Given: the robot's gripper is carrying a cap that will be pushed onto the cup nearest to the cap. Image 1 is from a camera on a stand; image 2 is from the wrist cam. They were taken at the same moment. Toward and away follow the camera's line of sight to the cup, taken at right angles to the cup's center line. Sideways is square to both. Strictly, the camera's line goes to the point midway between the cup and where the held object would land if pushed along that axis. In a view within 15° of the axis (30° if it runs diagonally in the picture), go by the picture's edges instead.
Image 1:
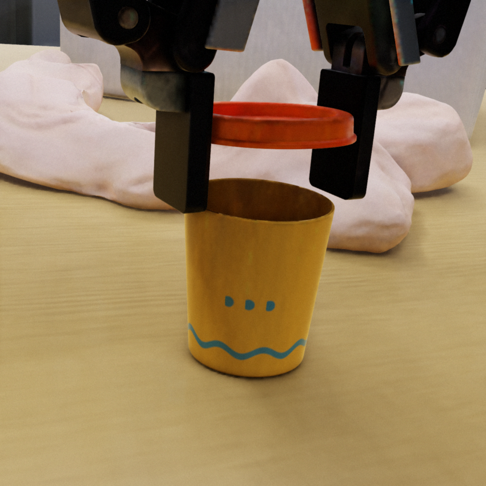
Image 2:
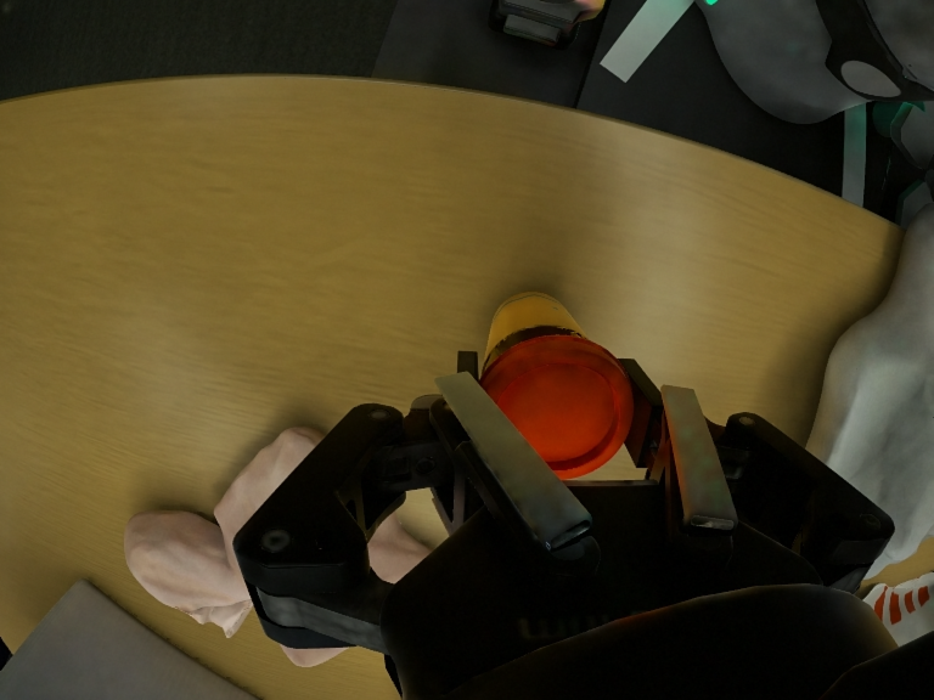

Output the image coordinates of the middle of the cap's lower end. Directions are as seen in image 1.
(266, 136)
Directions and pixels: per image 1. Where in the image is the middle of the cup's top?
(259, 198)
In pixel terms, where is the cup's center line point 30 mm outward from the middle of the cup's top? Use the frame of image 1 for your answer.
(270, 99)
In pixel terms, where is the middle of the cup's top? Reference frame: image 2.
(545, 383)
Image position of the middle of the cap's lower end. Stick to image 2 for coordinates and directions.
(553, 408)
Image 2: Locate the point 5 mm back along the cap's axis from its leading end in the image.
(556, 417)
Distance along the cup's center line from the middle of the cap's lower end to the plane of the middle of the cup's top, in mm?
19.1 mm
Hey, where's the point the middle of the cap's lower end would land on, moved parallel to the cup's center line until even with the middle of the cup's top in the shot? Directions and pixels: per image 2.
(544, 384)
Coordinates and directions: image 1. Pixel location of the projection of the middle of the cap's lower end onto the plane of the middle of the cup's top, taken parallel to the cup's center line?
(259, 197)
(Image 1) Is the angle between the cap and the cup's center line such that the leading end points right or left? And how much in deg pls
Right, 4.1 degrees
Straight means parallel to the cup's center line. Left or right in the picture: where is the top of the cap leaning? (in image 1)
Left
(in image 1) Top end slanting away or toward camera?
away
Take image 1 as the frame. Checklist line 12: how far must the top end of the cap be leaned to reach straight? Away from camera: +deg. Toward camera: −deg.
-3.1°
